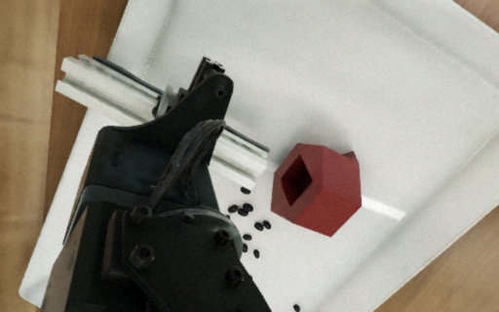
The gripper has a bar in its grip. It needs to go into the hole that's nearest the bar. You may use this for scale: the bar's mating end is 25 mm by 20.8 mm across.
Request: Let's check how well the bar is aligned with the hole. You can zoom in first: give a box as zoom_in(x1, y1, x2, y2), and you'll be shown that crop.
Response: zoom_in(200, 100, 350, 250)
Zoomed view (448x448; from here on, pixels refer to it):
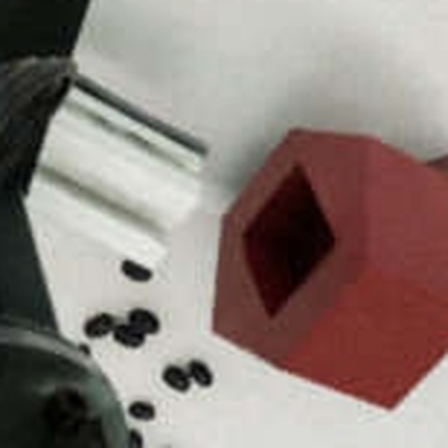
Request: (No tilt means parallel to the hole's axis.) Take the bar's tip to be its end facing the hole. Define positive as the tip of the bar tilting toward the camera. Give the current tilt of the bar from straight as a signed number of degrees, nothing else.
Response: 17
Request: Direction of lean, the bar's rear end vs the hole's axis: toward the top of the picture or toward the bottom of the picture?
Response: up
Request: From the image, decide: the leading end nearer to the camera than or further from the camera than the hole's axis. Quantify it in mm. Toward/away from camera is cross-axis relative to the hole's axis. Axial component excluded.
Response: 2 mm further
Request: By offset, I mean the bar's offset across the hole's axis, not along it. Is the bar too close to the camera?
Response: No.
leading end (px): (182, 206)
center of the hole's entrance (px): (284, 238)
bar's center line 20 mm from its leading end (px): (98, 162)
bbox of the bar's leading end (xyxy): [155, 143, 208, 274]
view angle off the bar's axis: 79 degrees
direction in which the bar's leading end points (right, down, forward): [0.88, 0.46, 0.14]
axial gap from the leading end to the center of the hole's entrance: 25 mm
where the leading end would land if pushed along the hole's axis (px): (274, 247)
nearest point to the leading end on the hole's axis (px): (193, 197)
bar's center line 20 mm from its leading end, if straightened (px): (101, 170)
